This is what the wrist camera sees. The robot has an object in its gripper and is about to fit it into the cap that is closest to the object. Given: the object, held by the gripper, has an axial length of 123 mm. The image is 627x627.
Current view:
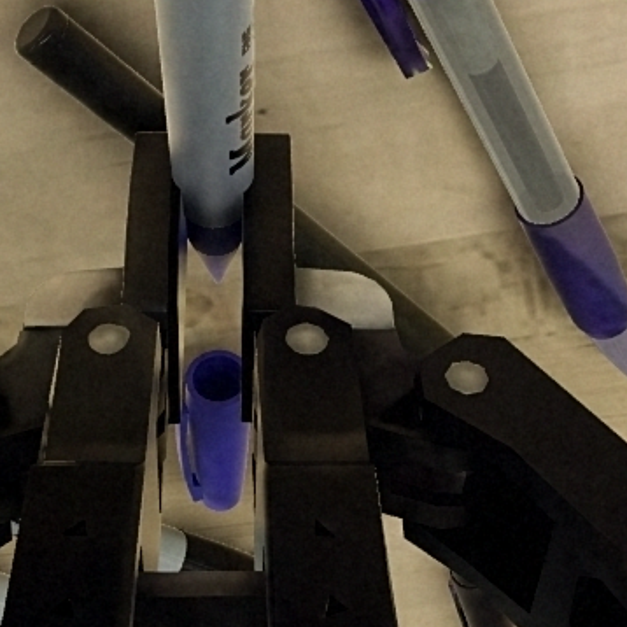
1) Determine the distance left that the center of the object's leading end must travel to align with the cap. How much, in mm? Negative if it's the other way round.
0.3
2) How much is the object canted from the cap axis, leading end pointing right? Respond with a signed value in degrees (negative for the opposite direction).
1
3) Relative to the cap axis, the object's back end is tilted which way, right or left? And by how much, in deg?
left, 1°
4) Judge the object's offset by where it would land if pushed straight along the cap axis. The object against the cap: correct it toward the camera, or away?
toward the camera
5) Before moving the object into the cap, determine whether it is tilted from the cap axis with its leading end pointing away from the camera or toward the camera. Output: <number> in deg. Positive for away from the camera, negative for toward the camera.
10
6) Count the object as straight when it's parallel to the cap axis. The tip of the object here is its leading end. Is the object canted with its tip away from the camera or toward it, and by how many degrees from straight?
Tip away from the camera, 10°
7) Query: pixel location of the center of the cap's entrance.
x=218, y=378
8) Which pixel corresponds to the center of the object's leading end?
x=218, y=281
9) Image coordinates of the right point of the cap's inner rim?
x=244, y=377
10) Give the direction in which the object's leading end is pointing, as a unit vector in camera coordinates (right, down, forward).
[-0.06, 0.42, 0.90]
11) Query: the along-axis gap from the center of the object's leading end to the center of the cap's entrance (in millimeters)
28.8 mm
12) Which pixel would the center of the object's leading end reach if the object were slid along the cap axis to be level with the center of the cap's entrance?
x=220, y=369
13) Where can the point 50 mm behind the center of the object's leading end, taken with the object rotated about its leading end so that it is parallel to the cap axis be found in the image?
x=214, y=73
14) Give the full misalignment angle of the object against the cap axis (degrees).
10°
